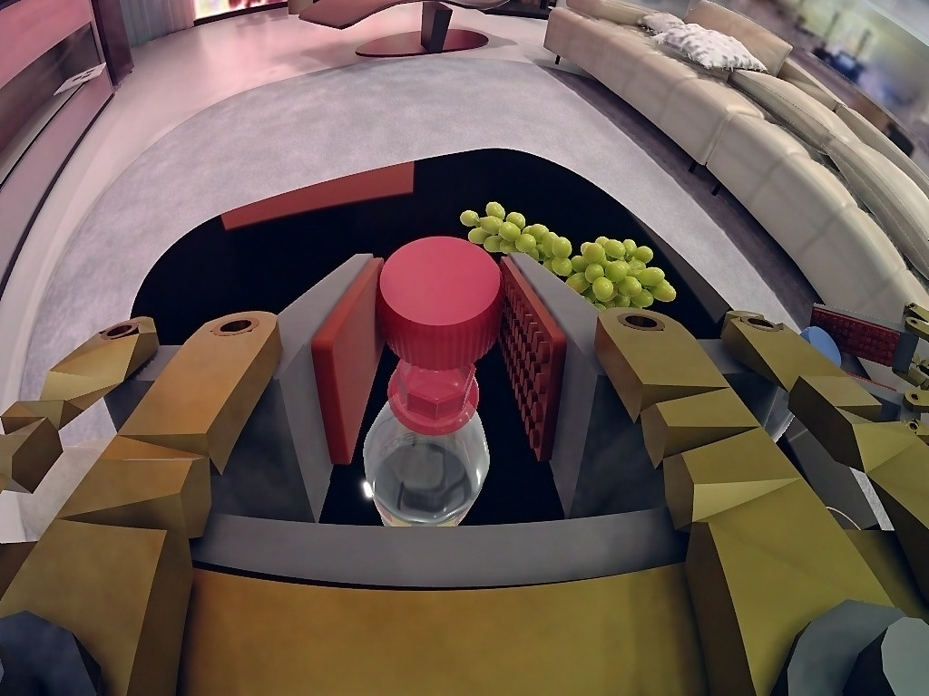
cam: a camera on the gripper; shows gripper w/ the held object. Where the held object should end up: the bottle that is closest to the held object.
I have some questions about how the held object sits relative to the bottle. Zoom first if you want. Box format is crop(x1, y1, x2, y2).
crop(360, 250, 570, 460)
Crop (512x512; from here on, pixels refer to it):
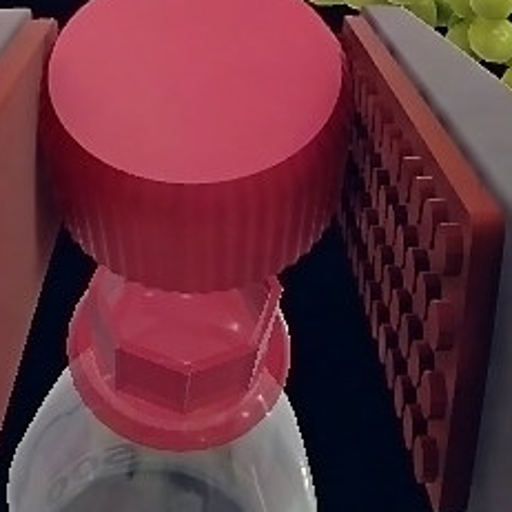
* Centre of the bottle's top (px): (186, 287)
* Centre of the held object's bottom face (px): (197, 167)
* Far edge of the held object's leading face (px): (210, 60)
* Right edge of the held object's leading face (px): (343, 178)
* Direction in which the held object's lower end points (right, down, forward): [-0.03, 0.54, 0.84]
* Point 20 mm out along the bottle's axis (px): (196, 197)
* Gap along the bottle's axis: 29.0 mm
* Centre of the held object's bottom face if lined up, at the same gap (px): (203, 147)
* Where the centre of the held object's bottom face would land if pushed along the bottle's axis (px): (181, 305)
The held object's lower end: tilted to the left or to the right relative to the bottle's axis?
Right
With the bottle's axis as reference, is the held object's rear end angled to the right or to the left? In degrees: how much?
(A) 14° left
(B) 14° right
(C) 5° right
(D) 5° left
D
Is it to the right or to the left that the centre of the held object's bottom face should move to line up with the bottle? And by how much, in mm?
Right, 0.3 mm
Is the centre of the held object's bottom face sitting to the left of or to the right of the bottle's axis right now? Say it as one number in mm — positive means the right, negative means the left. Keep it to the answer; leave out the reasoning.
-0.3
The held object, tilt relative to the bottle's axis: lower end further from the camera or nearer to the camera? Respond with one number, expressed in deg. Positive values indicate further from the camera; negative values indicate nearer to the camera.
1
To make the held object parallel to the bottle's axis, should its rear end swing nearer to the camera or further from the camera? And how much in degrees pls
Further, 1°
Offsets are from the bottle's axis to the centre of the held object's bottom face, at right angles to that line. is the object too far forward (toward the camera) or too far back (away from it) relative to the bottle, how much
too far forward, 2.8 mm
